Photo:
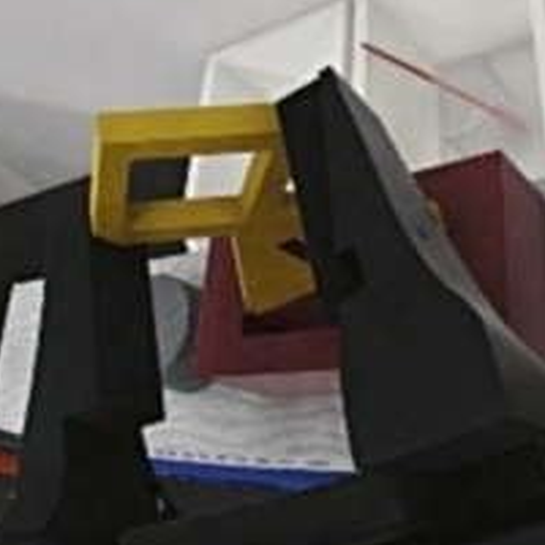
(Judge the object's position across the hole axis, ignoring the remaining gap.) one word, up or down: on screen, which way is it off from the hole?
up
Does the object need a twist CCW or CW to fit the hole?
It needs a 17° twist CW.
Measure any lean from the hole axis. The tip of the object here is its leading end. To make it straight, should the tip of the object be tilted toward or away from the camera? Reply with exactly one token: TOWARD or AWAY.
TOWARD
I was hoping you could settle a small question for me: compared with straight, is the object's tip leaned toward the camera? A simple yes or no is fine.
No
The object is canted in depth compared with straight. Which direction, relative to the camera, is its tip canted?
Away from the camera
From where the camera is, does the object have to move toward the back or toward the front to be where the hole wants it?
back
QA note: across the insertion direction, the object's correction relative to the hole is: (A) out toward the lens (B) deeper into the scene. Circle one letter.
B
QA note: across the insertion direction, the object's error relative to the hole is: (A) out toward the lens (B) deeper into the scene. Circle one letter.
A
